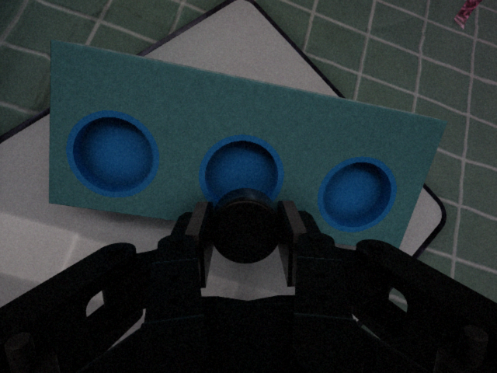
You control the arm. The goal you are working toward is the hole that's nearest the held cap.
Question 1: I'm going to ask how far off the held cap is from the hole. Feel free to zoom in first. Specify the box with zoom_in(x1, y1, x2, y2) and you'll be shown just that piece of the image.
zoom_in(130, 120, 370, 360)
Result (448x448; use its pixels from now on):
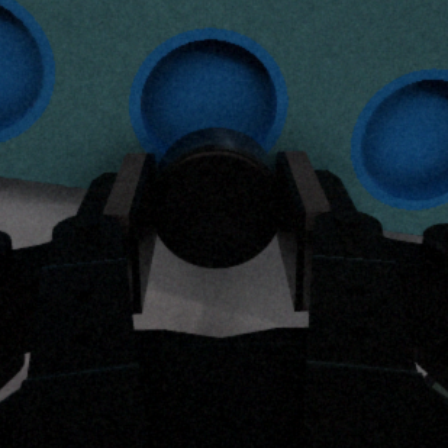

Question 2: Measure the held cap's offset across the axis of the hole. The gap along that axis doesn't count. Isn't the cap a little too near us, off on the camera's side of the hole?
No

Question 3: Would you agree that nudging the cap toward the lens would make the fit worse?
No

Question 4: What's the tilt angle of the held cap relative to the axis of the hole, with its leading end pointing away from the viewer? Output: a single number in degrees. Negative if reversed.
6

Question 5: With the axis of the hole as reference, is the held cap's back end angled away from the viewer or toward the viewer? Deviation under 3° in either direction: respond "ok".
toward
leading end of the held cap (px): (215,186)
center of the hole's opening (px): (209,106)
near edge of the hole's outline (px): (196,40)
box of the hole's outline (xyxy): [140, 39, 276, 169]
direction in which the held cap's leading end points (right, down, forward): [-0.03, -0.25, 0.97]
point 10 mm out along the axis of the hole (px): (212,120)
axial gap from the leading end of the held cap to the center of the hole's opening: 4.0 mm
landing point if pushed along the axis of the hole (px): (214,179)
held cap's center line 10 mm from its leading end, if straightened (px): (219,204)
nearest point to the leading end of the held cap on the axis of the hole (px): (210,112)
